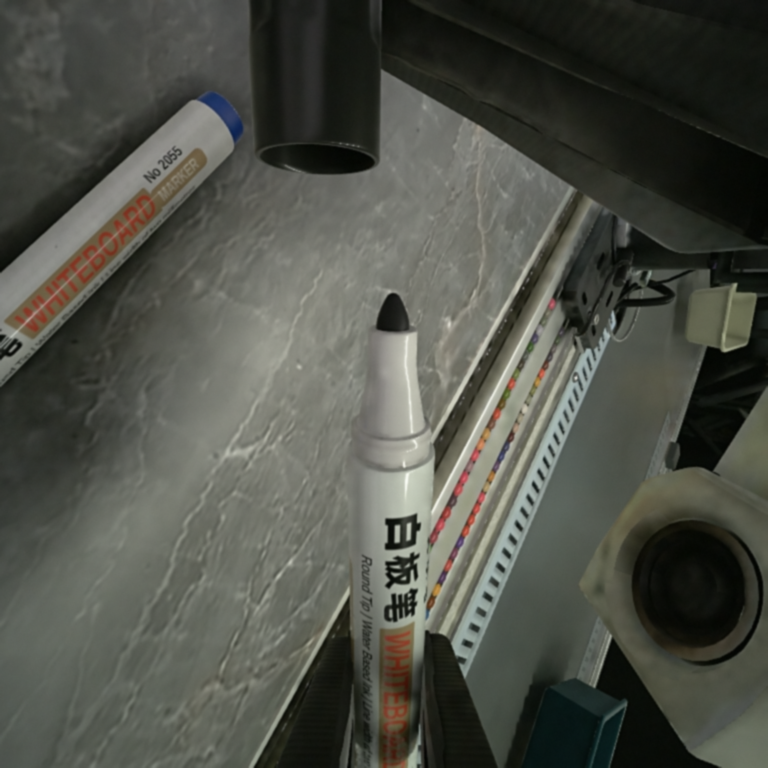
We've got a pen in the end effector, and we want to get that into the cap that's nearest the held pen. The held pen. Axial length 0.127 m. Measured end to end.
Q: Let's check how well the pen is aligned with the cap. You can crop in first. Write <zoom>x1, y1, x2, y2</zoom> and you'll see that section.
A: <zoom>70, 50, 490, 470</zoom>
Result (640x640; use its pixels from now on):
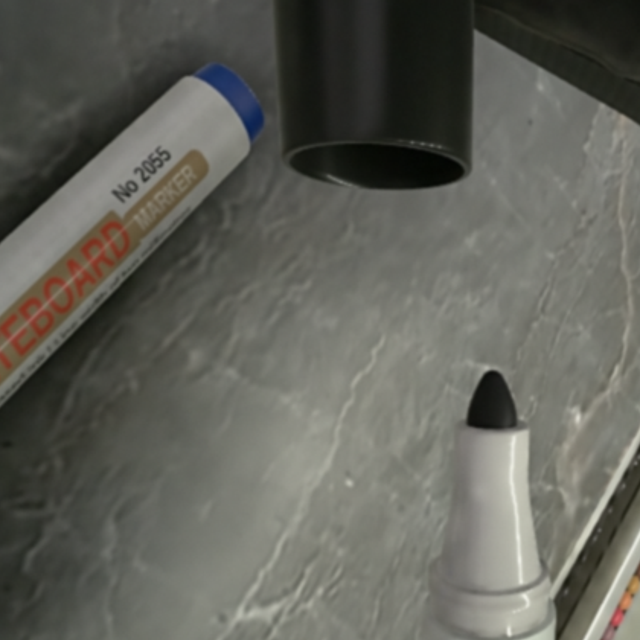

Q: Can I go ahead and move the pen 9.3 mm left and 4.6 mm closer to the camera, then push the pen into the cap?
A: No. Swing the pen's tail end 5.9° closer to the camera, pivoting on its leading end. Then make that move, and guide it straight in.

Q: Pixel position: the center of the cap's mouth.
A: [378, 169]

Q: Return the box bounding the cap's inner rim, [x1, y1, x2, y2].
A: [293, 144, 459, 188]

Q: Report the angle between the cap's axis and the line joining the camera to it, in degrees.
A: 76.8°

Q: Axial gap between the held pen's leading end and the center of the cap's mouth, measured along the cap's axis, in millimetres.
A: 14.8 mm

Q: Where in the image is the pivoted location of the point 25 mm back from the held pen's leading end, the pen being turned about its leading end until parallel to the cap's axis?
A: [487, 629]

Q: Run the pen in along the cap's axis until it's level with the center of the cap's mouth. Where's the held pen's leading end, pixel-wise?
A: [496, 187]

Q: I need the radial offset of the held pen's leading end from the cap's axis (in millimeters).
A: 10.3 mm
